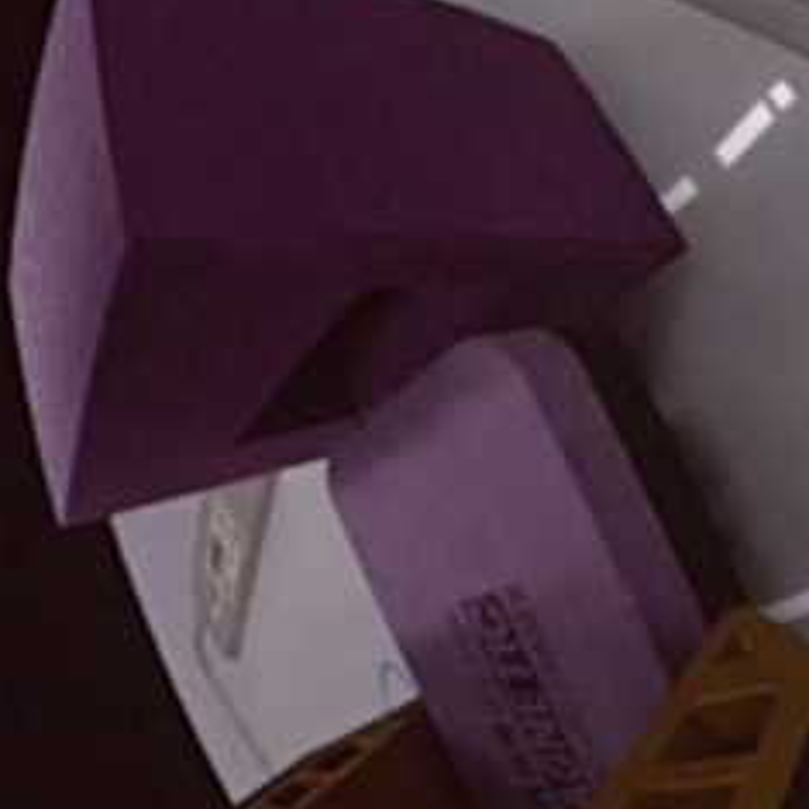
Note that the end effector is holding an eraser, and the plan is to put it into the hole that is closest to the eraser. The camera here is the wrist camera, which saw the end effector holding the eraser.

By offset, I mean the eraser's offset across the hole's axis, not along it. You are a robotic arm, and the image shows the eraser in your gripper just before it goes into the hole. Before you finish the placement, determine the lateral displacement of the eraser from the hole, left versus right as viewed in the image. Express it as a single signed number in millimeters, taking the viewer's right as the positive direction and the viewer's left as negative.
+12.5 mm
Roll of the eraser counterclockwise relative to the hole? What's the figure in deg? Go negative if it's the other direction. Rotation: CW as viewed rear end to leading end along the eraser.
-1.9
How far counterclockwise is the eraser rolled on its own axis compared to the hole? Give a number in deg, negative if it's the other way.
-1.9
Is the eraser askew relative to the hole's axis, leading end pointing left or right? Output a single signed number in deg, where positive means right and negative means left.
-0.5
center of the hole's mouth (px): x=358, y=369
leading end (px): x=446, y=380
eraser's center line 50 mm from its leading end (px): x=580, y=662
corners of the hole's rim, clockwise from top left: x=363, y=287, x=515, y=279, x=356, y=417, x=232, y=446
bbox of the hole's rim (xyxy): [232, 279, 515, 446]
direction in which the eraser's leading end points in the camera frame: [-0.42, -0.89, 0.18]
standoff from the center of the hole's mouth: 7.4 mm
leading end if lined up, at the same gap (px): x=375, y=410
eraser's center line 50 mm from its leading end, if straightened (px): x=578, y=664
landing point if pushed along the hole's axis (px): x=428, y=340
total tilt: 0.5°
